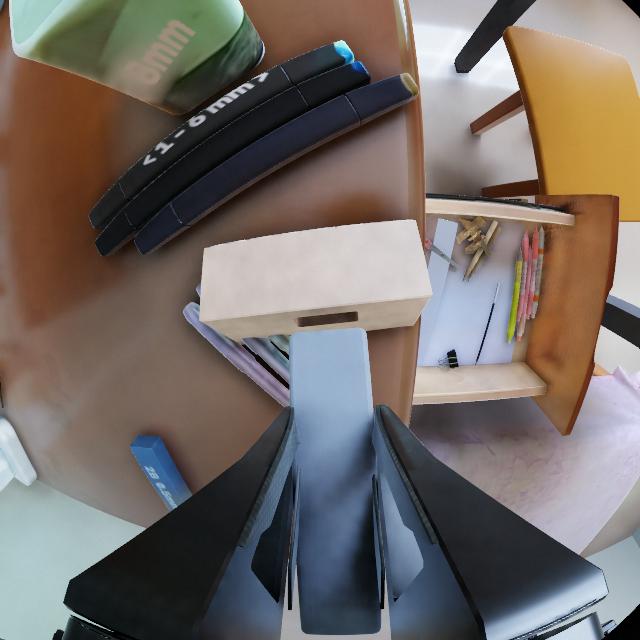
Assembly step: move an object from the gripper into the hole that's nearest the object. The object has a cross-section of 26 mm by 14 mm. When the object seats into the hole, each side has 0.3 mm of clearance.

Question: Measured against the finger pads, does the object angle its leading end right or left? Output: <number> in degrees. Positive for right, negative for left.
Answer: -2
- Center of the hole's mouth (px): (326, 319)
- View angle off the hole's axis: 74 degrees
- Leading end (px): (328, 335)
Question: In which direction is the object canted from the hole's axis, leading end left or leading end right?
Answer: Right
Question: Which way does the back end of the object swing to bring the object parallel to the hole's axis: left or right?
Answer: Right
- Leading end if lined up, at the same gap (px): (328, 346)
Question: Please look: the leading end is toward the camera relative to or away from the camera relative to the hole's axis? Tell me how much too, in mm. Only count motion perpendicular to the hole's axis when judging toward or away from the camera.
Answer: Toward, 18.9 mm
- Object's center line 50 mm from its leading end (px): (335, 482)
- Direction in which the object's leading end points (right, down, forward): [-0.04, -0.92, 0.38]
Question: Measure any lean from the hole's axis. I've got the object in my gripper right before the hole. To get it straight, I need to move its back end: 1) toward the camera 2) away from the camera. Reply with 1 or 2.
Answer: 2
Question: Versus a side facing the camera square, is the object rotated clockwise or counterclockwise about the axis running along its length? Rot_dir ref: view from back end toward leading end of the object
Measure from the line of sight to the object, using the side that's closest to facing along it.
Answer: Counterclockwise
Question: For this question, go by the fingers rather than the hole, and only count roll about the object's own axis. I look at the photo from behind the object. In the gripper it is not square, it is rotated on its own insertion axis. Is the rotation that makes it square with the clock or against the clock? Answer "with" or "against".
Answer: with
